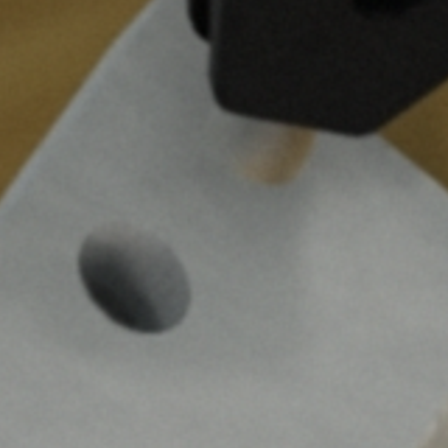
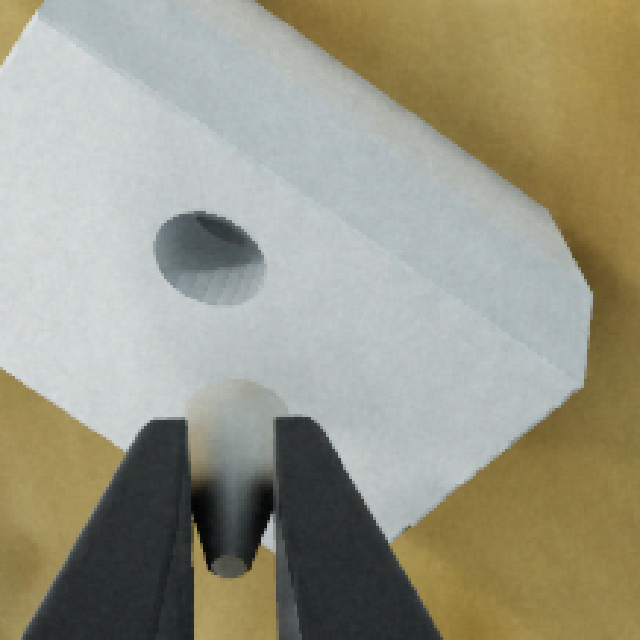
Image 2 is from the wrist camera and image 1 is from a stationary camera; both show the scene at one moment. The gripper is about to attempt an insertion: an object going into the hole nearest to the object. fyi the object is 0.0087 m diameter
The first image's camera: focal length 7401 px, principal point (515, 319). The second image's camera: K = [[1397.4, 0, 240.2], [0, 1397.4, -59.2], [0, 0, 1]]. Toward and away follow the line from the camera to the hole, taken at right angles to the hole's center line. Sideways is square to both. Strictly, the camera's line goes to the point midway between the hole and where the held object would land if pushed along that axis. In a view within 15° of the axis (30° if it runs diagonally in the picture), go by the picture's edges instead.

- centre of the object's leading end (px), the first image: (252, 147)
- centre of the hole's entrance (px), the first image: (134, 278)
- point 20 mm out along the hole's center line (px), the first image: (251, 155)
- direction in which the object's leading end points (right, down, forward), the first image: [-0.41, 0.70, 0.59]
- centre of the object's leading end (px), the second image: (235, 421)
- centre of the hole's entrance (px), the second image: (209, 260)
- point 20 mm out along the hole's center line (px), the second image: (131, 430)
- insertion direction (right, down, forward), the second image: [0.28, -0.46, 0.85]
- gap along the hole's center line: 13.1 mm
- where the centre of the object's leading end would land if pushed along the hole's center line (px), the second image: (277, 311)
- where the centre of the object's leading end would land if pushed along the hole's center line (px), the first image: (177, 226)
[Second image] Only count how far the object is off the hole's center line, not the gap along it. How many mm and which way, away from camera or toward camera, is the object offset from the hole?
2.4 mm away from the camera.
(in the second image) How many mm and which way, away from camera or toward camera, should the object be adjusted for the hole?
2.4 mm toward the camera.
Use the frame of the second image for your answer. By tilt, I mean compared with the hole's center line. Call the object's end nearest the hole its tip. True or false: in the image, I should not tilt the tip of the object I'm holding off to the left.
True
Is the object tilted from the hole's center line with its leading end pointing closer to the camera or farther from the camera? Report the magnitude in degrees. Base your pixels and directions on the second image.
8° farther
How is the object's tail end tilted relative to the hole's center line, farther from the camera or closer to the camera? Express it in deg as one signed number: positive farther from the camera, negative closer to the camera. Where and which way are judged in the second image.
-8
